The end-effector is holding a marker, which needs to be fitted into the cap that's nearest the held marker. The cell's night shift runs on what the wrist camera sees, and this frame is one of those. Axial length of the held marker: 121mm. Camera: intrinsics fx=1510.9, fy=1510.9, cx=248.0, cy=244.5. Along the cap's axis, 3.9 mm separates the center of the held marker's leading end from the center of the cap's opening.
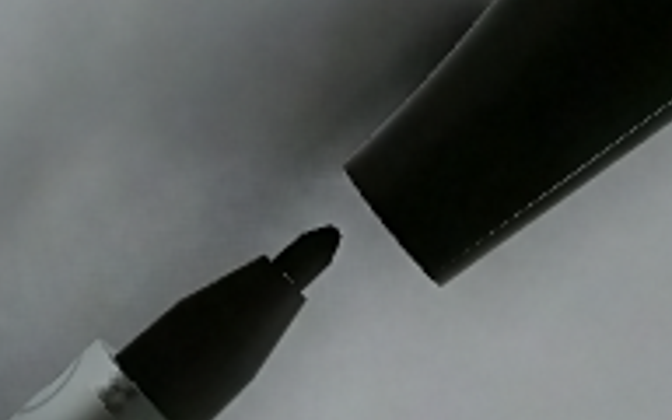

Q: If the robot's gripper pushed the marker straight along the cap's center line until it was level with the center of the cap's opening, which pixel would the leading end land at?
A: (370, 202)
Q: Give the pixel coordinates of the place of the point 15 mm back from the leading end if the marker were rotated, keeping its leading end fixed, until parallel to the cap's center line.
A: (218, 325)
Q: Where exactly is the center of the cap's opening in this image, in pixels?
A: (392, 225)
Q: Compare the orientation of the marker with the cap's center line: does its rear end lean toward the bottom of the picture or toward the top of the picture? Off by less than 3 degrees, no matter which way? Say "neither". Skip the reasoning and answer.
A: down
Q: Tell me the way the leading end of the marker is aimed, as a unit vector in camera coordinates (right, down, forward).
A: [0.74, -0.67, 0.03]
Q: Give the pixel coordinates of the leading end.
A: (338, 228)
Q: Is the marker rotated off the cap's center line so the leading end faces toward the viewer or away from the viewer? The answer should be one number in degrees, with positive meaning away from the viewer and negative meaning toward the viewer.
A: +10.9
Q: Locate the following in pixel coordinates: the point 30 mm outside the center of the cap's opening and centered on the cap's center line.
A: (159, 411)
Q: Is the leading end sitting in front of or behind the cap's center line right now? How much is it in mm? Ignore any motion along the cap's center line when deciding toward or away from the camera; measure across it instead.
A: Unclear from this view: probably between 6.0 mm in front and 11.0 mm behind. I'd look again from closer, or from another side.
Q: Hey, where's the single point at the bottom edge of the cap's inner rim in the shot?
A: (436, 279)
